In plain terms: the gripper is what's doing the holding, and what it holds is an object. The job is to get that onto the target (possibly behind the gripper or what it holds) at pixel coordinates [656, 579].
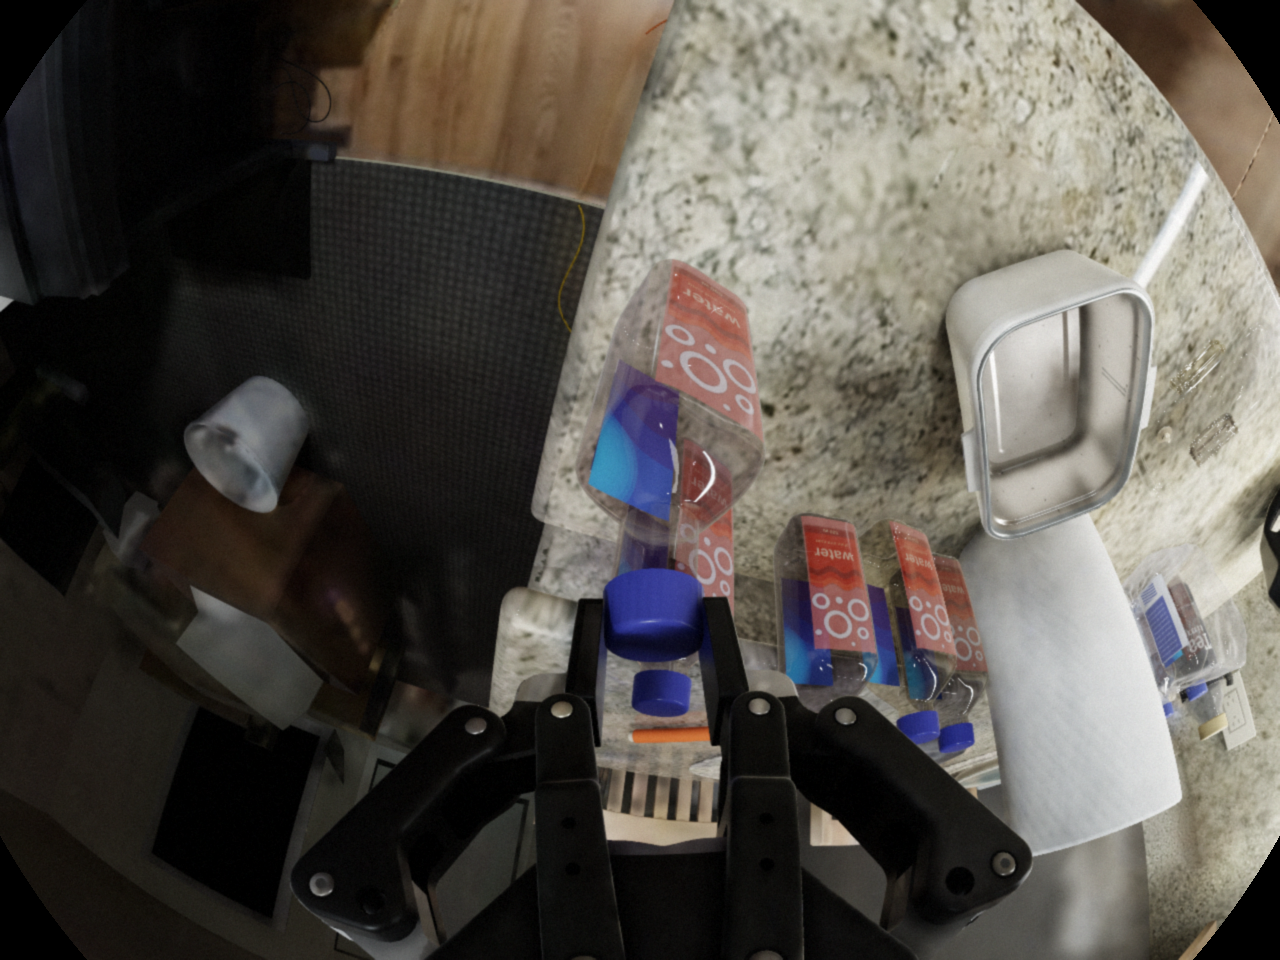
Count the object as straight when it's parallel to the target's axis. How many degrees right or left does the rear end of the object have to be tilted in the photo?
6° left.
